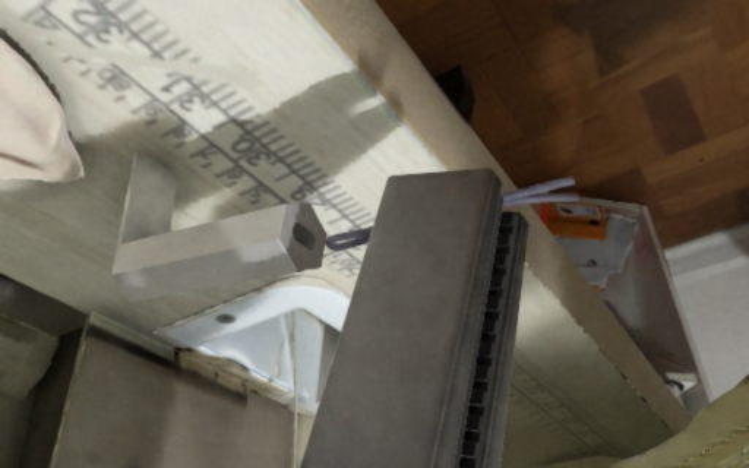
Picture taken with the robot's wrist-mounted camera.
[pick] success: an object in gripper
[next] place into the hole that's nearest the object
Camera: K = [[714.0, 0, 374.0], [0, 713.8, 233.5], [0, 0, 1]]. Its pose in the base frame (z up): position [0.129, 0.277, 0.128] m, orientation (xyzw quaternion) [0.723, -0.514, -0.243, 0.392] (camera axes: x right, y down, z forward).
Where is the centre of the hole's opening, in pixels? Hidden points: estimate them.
(304, 236)
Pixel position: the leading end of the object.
(326, 245)
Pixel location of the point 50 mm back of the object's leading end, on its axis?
(571, 184)
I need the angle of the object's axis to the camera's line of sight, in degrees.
60.6°
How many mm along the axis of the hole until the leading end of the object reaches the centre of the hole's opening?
3.9 mm
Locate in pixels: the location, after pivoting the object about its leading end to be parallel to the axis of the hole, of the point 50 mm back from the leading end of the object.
(566, 198)
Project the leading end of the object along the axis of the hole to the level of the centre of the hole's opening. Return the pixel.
(311, 248)
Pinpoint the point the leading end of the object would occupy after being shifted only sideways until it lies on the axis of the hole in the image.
(319, 233)
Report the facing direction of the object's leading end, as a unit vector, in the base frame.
[-0.76, 0.64, -0.11]
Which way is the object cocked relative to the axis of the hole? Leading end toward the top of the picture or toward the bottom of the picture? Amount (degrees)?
Down, 2.5°
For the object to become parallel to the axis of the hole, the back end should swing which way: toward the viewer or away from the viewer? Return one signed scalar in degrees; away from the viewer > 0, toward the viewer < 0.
-6.5
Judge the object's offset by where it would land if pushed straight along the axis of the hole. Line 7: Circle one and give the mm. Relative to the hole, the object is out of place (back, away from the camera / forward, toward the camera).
Back, away from the camera, 1.5 mm
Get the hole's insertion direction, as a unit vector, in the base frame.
[-0.79, 0.58, -0.21]
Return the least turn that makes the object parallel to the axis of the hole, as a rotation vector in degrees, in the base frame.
[-4, -4, 4]
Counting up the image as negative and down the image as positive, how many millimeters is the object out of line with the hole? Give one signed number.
+2.8 mm
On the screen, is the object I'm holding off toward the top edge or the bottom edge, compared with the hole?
bottom
